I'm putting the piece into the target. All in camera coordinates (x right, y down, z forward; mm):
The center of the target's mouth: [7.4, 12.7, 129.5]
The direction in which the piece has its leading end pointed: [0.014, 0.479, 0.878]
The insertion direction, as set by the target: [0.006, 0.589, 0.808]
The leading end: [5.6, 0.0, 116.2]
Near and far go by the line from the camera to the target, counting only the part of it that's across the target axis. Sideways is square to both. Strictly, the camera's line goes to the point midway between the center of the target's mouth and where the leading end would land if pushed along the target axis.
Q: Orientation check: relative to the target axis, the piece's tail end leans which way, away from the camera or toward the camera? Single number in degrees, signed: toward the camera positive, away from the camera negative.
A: 7
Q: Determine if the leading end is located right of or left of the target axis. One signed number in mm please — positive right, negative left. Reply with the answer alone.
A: -2
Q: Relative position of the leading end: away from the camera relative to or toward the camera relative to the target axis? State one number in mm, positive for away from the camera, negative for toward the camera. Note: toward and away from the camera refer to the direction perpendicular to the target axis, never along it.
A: 2
